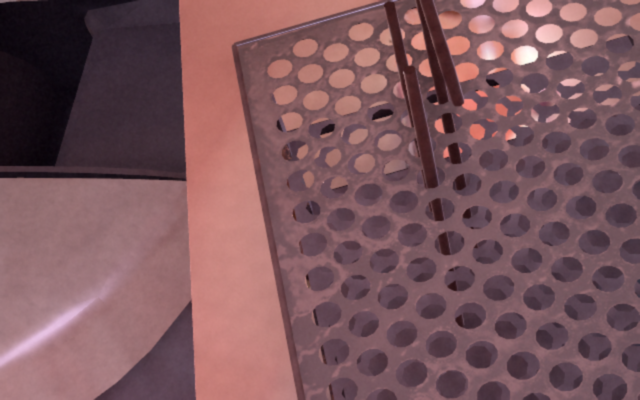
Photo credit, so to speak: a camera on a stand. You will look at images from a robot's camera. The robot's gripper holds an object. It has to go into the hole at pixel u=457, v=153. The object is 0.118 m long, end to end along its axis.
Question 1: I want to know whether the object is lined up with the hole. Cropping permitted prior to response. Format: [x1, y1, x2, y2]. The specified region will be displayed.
[340, 0, 590, 250]
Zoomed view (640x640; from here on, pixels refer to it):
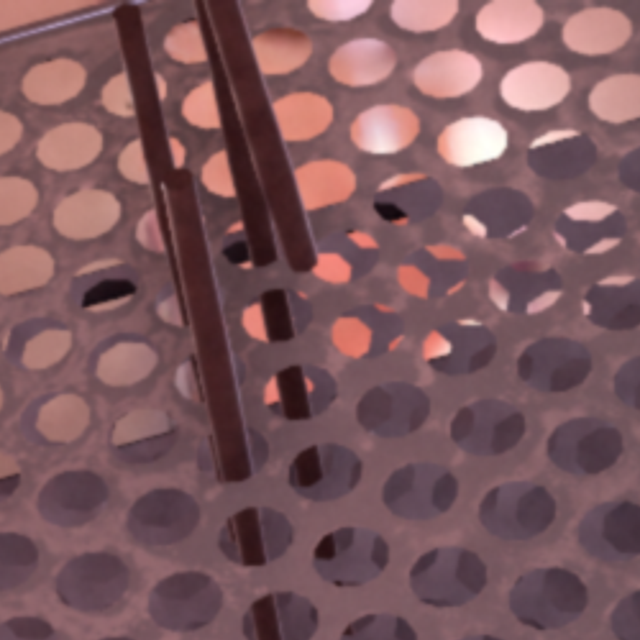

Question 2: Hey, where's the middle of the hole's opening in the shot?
[301, 392]

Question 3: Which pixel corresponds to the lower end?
[303, 260]

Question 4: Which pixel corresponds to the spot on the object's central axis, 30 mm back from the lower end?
[244, 68]

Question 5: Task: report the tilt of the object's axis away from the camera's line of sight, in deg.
40°

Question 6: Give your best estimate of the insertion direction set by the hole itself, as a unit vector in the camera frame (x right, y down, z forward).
[0.21, 0.61, 0.76]

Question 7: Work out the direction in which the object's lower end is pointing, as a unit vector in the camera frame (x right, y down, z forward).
[0.28, 0.55, 0.79]

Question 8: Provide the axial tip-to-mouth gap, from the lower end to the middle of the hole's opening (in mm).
24.3 mm

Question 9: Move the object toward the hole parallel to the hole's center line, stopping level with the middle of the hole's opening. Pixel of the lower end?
[331, 409]

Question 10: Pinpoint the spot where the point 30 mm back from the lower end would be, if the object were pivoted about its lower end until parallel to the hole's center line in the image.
[263, 51]

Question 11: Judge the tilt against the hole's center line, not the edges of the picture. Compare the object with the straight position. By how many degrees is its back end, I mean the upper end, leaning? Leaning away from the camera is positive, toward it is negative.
-3°

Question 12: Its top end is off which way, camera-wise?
Toward the camera.

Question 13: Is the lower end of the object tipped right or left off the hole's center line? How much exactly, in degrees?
right, 4°

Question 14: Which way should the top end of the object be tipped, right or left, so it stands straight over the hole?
It should be tipped right.

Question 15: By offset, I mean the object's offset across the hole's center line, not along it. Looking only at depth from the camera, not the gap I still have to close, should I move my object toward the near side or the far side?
Toward the far side.

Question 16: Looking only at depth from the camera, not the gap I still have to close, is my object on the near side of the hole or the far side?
It's on the near side.
